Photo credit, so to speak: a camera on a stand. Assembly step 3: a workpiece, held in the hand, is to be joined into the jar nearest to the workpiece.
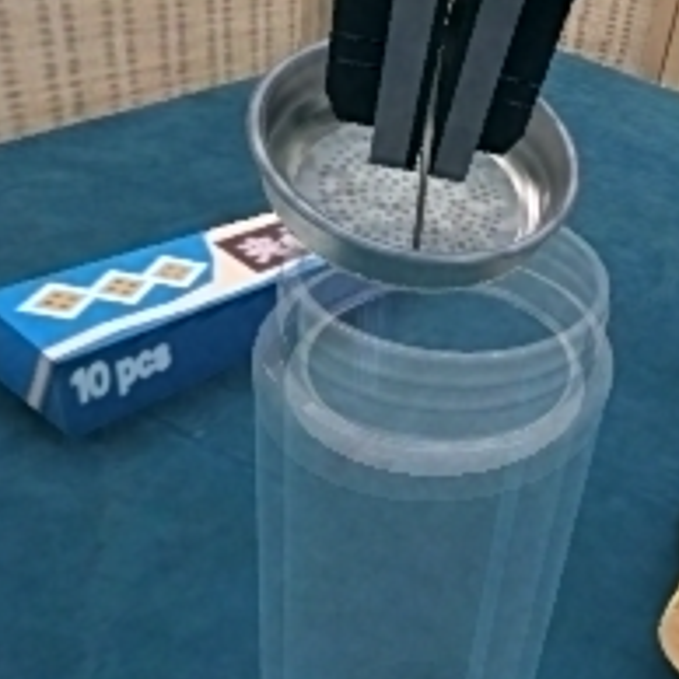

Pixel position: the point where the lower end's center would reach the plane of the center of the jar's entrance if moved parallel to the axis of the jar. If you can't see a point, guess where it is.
[409, 256]

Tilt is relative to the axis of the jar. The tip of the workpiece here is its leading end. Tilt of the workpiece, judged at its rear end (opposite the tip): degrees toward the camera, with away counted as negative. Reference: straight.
20°

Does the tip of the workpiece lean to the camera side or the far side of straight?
It leans to the far side, by 20°.

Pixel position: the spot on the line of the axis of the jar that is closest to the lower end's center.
[465, 202]

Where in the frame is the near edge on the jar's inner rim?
[453, 349]

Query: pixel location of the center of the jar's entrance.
[458, 261]

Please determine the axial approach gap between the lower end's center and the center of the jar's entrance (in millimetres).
13

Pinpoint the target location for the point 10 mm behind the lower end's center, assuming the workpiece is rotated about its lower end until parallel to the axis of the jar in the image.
[419, 145]

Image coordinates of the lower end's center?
[414, 197]

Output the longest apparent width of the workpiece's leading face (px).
262

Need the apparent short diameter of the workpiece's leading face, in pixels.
179

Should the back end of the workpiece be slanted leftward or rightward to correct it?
It should be slanted leftward.

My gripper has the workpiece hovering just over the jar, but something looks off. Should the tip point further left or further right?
Further right.

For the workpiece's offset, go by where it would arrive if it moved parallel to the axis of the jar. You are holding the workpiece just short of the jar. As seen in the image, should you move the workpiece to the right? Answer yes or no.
Yes

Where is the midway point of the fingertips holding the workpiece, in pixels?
[427, 106]
